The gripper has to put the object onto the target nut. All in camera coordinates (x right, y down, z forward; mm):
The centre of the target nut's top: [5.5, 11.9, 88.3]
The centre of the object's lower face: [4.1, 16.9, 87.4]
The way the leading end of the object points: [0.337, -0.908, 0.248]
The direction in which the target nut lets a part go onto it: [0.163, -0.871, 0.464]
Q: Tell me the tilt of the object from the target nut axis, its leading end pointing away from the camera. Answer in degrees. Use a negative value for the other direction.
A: -12
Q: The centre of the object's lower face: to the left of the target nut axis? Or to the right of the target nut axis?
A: Left
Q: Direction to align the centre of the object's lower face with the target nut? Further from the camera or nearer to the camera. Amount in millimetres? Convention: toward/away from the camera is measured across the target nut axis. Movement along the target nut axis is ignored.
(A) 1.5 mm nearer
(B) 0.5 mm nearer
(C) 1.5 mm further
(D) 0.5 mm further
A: A
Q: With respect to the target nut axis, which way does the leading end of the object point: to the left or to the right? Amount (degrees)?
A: 11 degrees right
